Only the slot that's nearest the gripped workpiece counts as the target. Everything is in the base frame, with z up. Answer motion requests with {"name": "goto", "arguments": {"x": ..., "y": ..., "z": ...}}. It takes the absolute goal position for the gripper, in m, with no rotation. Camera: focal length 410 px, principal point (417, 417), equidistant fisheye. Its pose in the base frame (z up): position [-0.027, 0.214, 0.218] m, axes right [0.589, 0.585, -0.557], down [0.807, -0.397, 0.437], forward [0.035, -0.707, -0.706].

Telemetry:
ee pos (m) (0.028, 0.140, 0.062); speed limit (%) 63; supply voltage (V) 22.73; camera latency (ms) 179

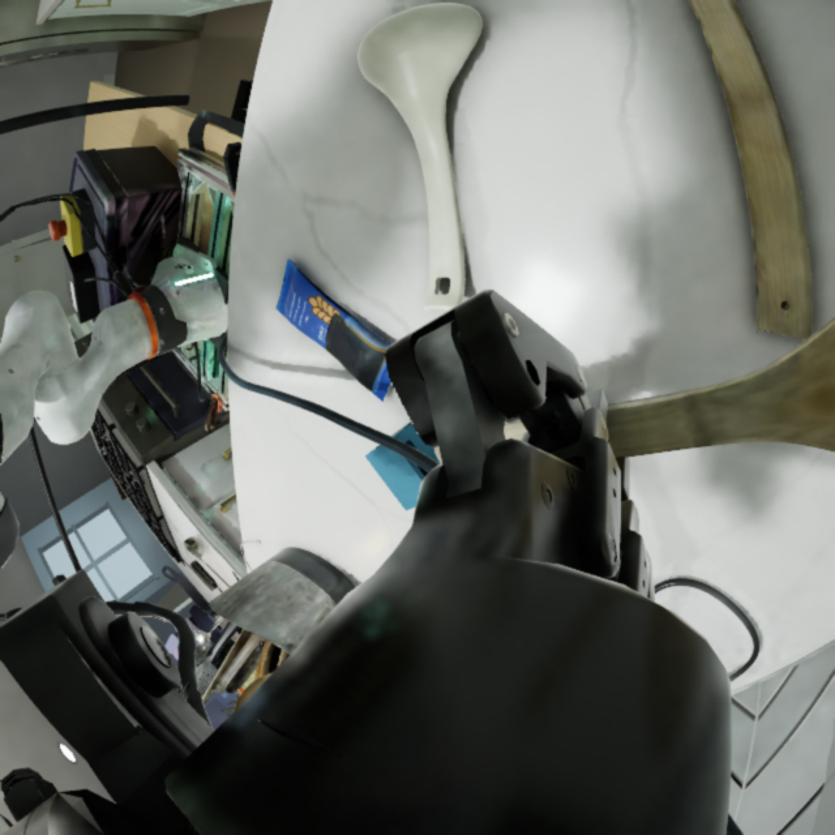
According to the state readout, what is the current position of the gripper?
(0.028, 0.140, 0.062)
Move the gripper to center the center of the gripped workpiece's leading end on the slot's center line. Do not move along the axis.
{"name": "goto", "arguments": {"x": 0.024, "y": 0.140, "z": 0.058}}
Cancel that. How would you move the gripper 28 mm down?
{"name": "goto", "arguments": {"x": 0.028, "y": 0.140, "z": 0.034}}
